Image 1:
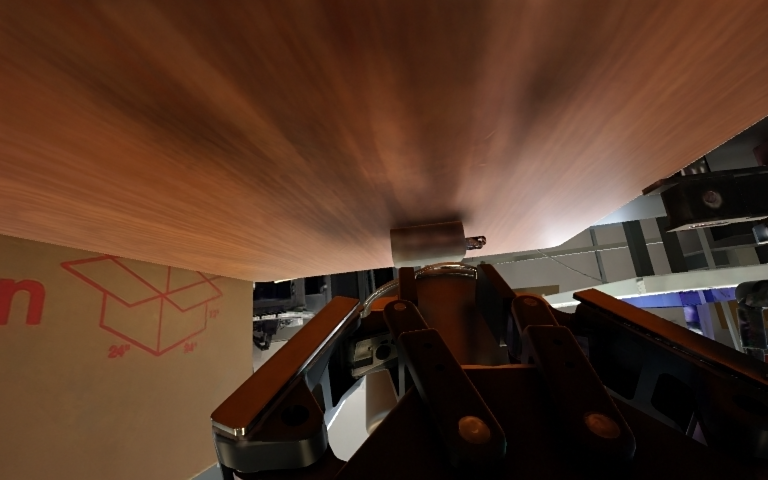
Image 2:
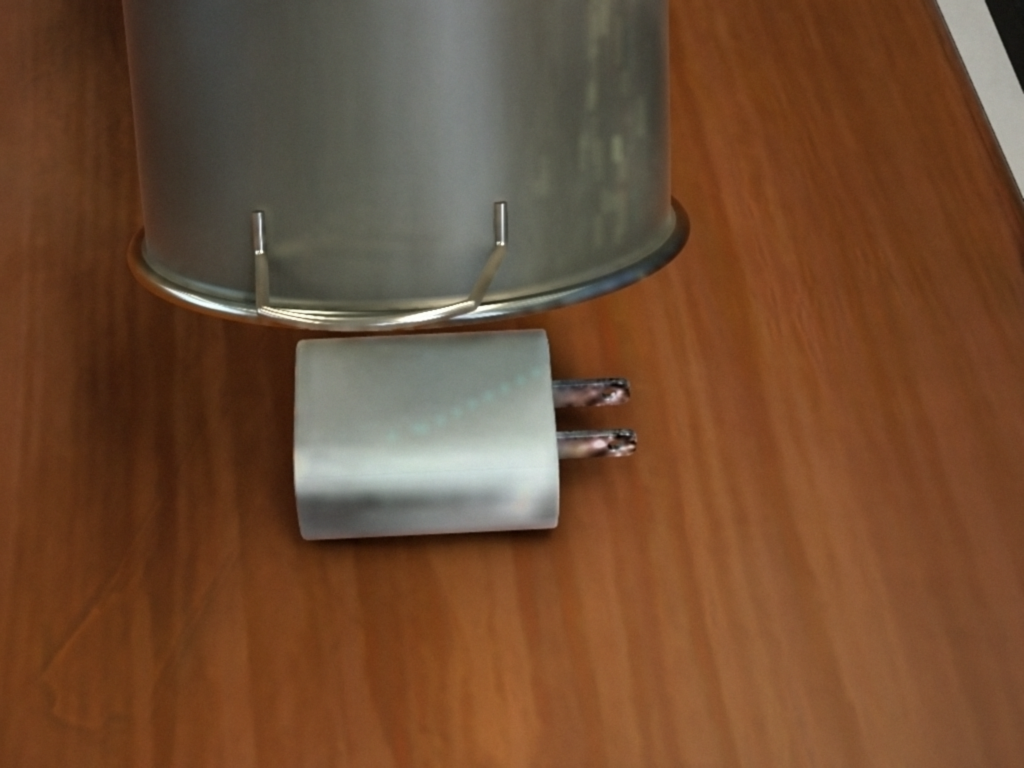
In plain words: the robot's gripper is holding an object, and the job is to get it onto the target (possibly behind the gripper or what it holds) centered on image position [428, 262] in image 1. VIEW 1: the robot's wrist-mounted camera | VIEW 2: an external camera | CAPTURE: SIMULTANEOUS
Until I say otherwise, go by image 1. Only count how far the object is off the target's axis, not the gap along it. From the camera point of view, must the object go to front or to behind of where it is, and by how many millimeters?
To behind, 4.6 mm

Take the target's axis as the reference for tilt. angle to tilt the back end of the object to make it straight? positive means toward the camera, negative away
-28°
